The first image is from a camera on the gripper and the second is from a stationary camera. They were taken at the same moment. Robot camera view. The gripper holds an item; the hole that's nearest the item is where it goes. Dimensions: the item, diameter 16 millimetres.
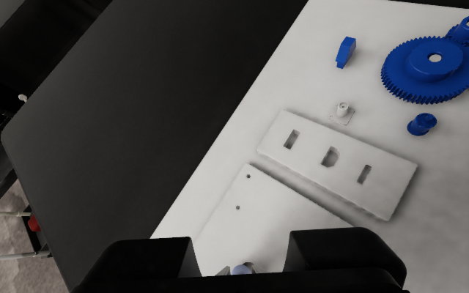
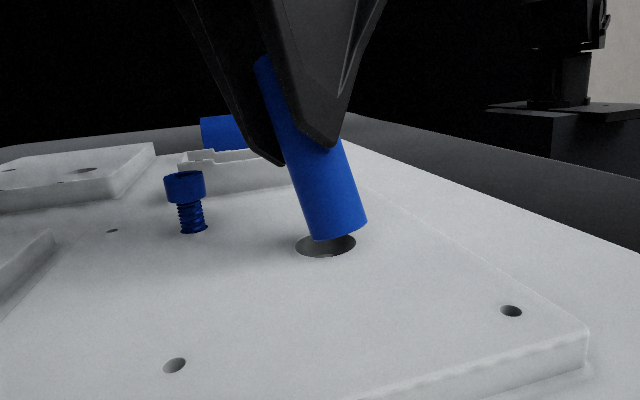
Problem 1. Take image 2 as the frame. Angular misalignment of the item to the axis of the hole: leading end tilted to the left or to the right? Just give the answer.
Right
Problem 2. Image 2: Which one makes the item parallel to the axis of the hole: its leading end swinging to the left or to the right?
Left
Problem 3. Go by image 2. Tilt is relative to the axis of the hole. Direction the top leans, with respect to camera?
Away from the camera.
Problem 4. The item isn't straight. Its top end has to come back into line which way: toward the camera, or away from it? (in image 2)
toward
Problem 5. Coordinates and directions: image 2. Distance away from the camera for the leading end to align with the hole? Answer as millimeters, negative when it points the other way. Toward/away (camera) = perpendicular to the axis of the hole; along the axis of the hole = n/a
2.8
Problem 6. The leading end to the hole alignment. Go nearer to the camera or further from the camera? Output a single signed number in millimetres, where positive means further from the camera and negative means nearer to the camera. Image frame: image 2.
2.8
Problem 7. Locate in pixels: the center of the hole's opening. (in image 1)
(248, 274)
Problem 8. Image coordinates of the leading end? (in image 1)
(241, 275)
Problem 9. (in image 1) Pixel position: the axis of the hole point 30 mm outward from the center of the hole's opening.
(237, 283)
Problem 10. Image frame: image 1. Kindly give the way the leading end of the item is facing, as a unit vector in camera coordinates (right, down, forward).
[0.01, 0.35, 0.94]
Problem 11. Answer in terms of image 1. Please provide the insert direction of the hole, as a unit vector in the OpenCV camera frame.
[0.33, 0.33, 0.88]
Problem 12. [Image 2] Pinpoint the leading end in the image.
(340, 231)
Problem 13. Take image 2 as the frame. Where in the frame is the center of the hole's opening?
(325, 243)
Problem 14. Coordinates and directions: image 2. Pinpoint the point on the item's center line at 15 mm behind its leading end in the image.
(322, 179)
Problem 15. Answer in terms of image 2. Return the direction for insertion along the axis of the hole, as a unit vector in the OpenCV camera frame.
[0.09, 0.95, 0.30]
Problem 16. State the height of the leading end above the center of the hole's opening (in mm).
4.5
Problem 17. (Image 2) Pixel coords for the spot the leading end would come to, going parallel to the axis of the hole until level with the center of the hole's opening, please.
(341, 246)
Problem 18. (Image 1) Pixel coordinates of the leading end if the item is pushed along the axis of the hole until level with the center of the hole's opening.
(242, 274)
